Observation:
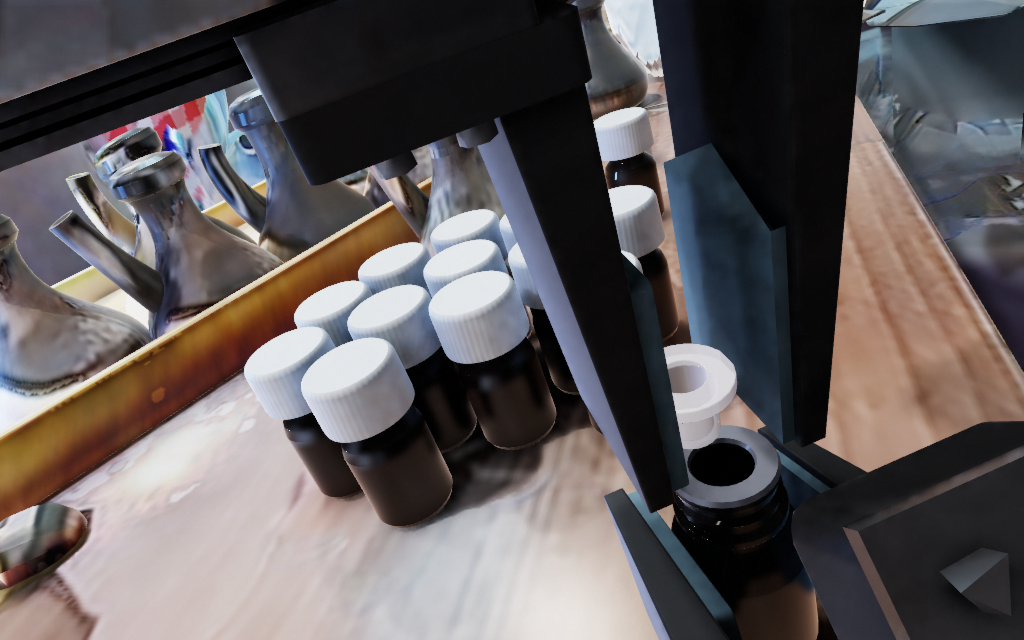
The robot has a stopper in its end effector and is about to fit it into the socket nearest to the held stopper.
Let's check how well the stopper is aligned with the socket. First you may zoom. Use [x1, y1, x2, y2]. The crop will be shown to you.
[610, 330, 820, 540]
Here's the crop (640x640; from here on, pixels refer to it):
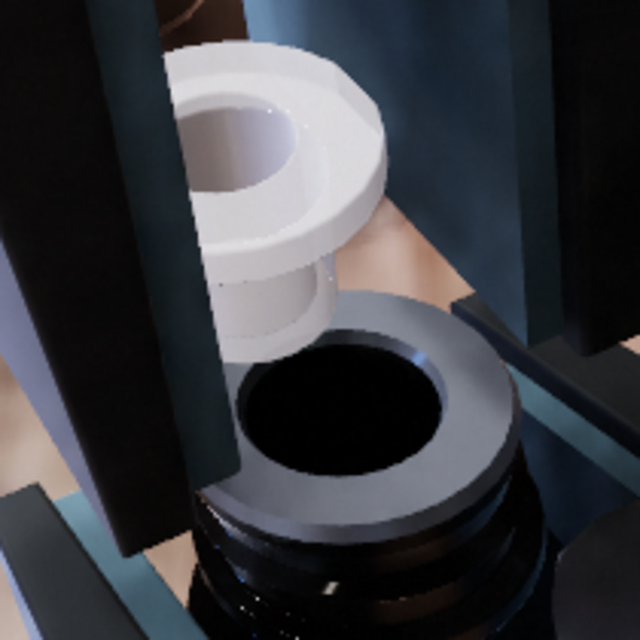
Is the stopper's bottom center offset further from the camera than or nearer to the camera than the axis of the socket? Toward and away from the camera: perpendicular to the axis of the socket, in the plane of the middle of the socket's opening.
further
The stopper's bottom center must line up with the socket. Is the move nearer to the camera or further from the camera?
nearer
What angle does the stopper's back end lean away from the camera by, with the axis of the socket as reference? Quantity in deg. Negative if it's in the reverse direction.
-5
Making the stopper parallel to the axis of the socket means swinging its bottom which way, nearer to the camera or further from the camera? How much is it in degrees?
5° nearer
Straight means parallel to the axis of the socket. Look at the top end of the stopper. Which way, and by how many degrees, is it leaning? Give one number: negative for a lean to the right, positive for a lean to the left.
-2°
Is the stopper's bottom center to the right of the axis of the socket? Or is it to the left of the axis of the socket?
left
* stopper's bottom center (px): [247, 299]
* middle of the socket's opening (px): [339, 400]
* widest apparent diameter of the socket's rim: 200 px
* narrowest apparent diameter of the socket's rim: 137 px
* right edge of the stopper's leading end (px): [338, 286]
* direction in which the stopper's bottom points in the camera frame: [0.28, 0.79, 0.55]
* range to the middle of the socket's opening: 12.0 cm
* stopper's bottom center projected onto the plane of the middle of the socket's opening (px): [262, 366]
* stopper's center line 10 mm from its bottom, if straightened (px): [217, 163]
